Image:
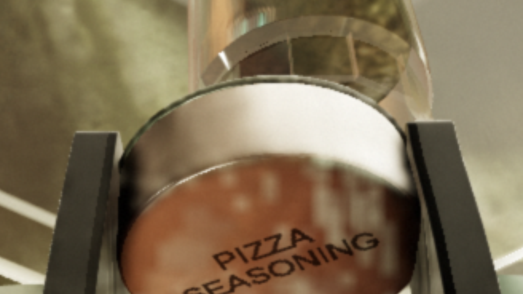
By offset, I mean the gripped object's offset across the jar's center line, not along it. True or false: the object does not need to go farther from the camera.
False

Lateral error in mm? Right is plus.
-8.8 mm
